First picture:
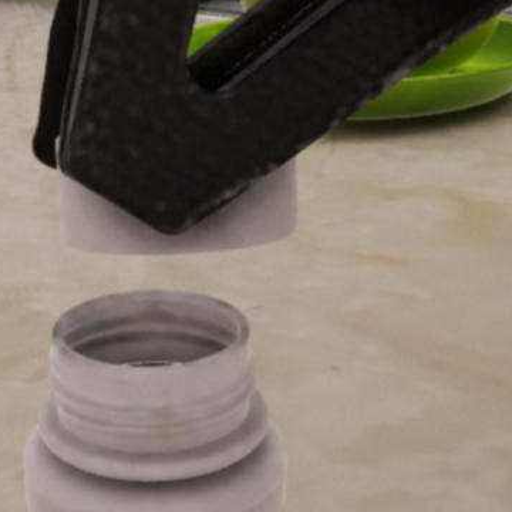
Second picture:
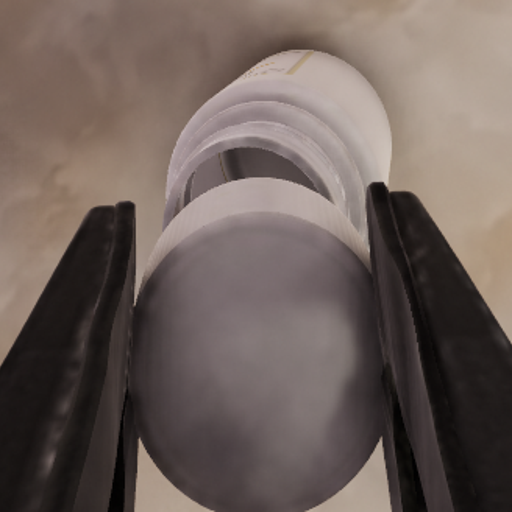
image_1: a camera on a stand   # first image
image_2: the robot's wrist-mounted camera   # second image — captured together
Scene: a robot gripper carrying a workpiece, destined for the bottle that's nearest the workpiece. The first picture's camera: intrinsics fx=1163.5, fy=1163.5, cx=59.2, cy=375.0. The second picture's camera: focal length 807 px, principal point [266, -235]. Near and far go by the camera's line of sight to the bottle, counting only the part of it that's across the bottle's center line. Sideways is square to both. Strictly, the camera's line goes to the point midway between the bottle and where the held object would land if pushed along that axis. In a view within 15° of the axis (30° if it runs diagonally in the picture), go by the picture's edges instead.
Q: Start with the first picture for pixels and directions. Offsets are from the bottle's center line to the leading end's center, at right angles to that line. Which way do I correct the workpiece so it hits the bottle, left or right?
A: left
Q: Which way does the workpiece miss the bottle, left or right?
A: right
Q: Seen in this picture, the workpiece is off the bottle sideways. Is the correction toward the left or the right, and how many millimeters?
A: Toward the left, 4 mm
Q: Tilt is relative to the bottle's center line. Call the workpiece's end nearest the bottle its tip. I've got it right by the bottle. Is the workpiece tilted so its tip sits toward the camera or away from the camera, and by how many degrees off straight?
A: Tip toward the camera, 11°
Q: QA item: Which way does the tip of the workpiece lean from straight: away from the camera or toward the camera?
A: The tip leans 11° toward the camera.
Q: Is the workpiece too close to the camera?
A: No.
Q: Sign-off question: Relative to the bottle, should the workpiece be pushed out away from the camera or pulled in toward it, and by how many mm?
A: In toward the camera, 4 mm
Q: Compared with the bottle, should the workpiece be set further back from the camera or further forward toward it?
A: Further forward
